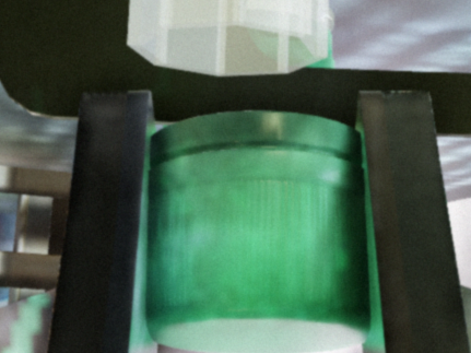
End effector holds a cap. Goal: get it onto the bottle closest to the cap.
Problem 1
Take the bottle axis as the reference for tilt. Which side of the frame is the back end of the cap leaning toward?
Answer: Right
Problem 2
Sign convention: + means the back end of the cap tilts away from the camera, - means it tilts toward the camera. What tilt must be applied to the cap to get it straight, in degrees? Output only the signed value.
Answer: +8
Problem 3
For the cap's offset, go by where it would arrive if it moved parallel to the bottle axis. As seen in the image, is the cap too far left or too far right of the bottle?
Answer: Too far right
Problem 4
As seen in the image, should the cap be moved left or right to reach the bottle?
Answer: Left
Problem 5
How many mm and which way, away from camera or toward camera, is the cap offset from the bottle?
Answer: 9 mm away from the camera.
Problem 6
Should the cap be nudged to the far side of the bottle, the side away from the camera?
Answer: No
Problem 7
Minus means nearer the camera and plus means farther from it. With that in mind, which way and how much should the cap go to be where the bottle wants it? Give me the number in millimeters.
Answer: -9 mm
